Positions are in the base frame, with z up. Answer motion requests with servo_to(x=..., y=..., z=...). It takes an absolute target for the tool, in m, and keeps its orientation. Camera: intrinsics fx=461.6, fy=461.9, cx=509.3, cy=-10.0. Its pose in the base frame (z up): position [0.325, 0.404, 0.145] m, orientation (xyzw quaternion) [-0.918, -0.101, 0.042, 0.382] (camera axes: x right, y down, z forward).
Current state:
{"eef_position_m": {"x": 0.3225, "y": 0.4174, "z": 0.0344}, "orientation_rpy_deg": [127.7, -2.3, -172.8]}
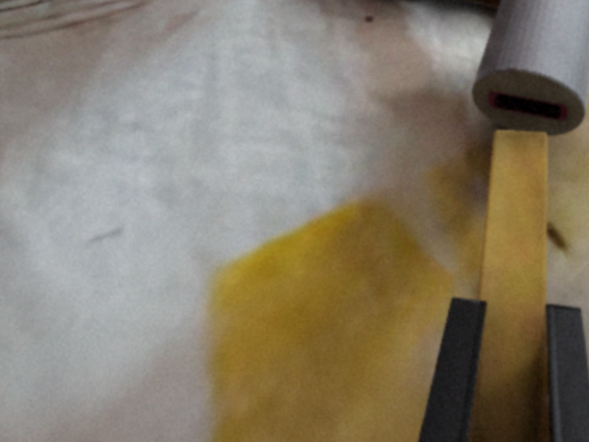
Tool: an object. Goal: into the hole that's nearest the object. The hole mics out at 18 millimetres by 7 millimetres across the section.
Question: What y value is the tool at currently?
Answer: 0.4174

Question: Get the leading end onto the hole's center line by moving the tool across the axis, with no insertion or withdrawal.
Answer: servo_to(x=0.3225, y=0.4174, z=0.0325)

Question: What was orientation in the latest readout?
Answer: [127.7, -2.3, -172.8]

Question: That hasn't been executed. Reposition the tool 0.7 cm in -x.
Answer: servo_to(x=0.3155, y=0.4174, z=0.0344)
